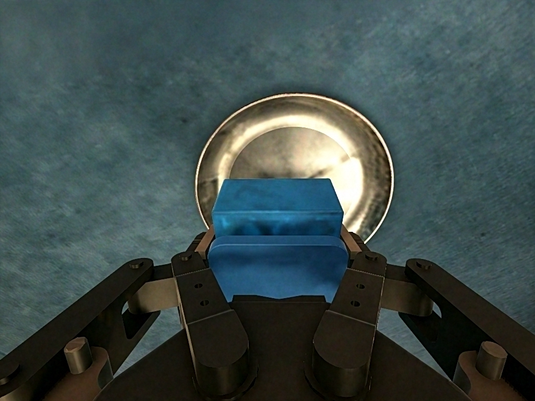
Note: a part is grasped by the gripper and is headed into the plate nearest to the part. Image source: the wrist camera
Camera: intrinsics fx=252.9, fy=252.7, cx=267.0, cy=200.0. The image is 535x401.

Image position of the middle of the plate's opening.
[292, 198]
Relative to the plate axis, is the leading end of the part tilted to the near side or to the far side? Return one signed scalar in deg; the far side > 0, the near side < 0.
-4
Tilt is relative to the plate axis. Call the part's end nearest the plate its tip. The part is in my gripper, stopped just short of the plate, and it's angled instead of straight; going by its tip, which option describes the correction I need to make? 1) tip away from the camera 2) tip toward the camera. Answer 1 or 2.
1
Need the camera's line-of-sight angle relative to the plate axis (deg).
27
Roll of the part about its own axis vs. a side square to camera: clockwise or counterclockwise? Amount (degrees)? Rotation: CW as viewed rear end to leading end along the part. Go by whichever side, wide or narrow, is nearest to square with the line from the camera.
0°
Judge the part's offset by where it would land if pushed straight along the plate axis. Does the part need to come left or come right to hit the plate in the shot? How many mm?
Right, 11.4 mm
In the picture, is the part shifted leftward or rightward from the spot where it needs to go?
It's shifted leftward.
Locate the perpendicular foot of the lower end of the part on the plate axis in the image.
[294, 212]
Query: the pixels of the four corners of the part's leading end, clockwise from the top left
[223, 178], [330, 177], [320, 256], [233, 256]
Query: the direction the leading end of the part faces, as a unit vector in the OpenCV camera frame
[0.03, -0.53, 0.85]
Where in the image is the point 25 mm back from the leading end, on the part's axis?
[277, 247]
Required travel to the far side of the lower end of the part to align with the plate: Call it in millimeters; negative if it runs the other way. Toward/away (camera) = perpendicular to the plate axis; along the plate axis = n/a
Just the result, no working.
-5.9
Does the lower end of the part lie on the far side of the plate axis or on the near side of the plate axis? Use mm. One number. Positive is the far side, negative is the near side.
5.9
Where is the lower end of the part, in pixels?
[276, 221]
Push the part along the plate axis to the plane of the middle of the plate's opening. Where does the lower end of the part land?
[276, 207]
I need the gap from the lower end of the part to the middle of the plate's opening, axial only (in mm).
18.8
